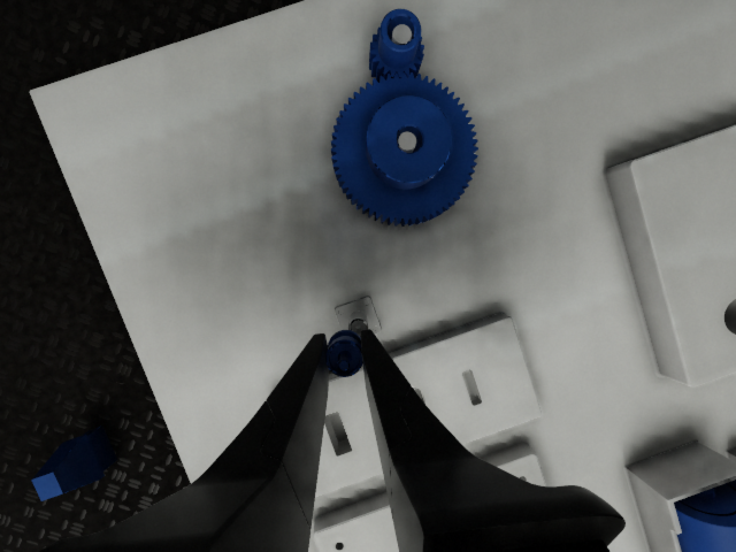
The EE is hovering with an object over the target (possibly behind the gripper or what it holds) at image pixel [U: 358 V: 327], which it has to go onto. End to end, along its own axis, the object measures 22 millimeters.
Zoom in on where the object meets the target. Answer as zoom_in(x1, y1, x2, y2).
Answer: zoom_in(270, 280, 390, 400)
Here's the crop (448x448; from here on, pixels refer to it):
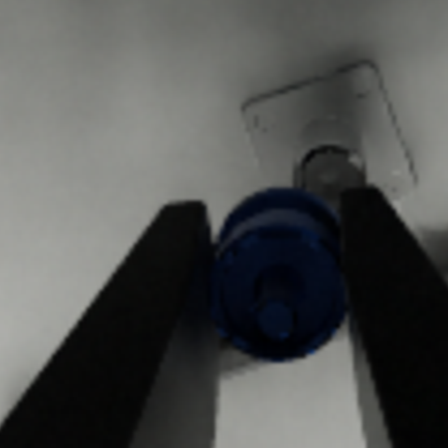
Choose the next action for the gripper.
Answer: Tilt the object's tail end 2.0 degrees to the far side, pivoting on its leading end. Shift the object 4.6 mm right and 8.1 mm to the near side. Then guide it straight on.
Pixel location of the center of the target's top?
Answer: (329, 179)
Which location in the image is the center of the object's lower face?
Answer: (283, 251)
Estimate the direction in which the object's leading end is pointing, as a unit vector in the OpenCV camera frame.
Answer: [-0.05, -0.03, 1.00]
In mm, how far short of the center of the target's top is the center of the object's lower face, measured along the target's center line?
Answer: Hard to tell when looking along the axis: roughly 0 to 9 mm. A side view would settle it.
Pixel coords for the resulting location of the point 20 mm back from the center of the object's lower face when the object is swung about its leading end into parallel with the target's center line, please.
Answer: (275, 318)
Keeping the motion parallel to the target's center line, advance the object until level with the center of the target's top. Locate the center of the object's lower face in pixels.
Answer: (283, 249)
